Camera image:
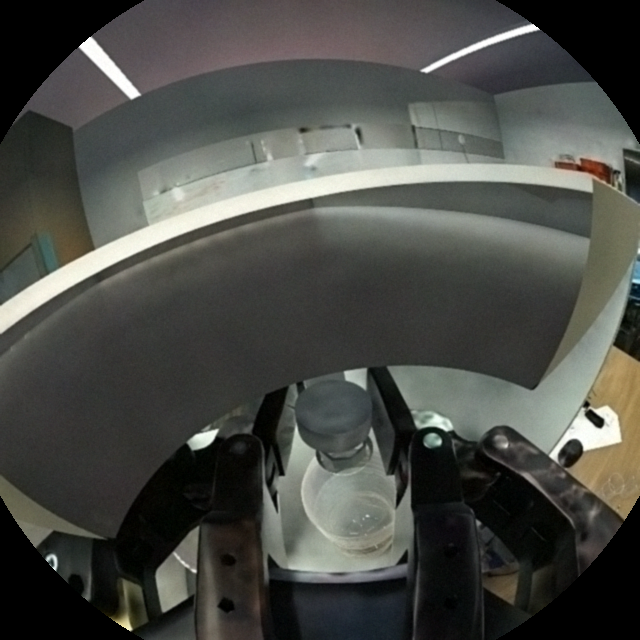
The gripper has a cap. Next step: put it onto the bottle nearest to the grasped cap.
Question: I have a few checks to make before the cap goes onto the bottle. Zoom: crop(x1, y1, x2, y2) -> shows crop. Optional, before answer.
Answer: crop(290, 350, 450, 510)
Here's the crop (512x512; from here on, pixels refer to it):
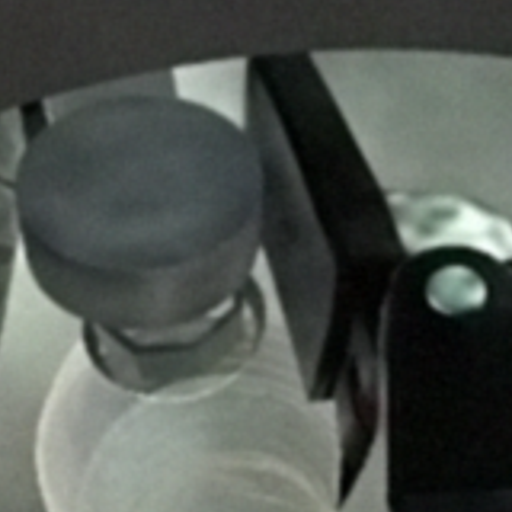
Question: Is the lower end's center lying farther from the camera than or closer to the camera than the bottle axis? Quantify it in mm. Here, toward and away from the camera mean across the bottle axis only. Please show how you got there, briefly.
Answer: Lower end at (141, 236), bottle at (166, 289)
Gap along the axis ≈ 19.6 mm
Pushed straight on, it lands at (163, 320)
Its miss has a component of 29.8 px closer to the camera
Scale that way ≈ 5.81 px/mm
Offset = 29.8 / 5.81 = 5.1 mm
Answer: closer, 5.1 mm
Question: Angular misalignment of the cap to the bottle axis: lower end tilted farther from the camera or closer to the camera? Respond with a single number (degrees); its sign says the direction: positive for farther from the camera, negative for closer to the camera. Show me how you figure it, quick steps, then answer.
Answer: If it were straight, the cap would be seen about 39° from end-on
It's seen about 40° from end-on
Its top leans 40 - 39 = 1° farther from the camera, so its lower end points closer to the camera
Answer: -1
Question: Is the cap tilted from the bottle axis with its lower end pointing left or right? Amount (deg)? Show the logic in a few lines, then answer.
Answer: Lower end at (141, 236)
10 mm back along its center line: (138, 178)
If it were straight, that would be at (128, 181)
The difference has a component of 10.2 px right
At about 9.09 px/mm, that's 10.2 / 9.09 = 1.1 mm
Its top leans asin(1.1 / 10) = 6° that way, so its lower end points left
Answer: left, 6°
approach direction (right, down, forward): [0.19, 0.87, 0.46]
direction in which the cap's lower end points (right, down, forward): [0.08, 0.90, 0.44]
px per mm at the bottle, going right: 7.2
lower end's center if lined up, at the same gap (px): (146, 202)
